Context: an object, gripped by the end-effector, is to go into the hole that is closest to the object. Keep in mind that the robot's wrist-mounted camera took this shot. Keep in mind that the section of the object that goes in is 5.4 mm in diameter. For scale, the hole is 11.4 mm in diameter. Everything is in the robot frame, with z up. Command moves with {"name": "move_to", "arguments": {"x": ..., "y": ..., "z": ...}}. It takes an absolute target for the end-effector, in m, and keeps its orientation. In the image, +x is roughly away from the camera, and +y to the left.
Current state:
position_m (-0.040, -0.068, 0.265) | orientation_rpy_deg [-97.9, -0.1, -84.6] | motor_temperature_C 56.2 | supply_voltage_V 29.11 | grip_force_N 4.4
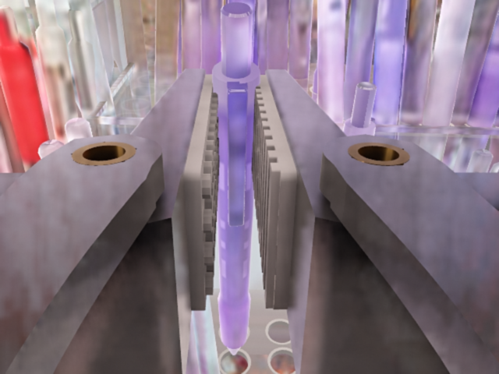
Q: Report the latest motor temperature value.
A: 56.2 C

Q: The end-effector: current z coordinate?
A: 0.265
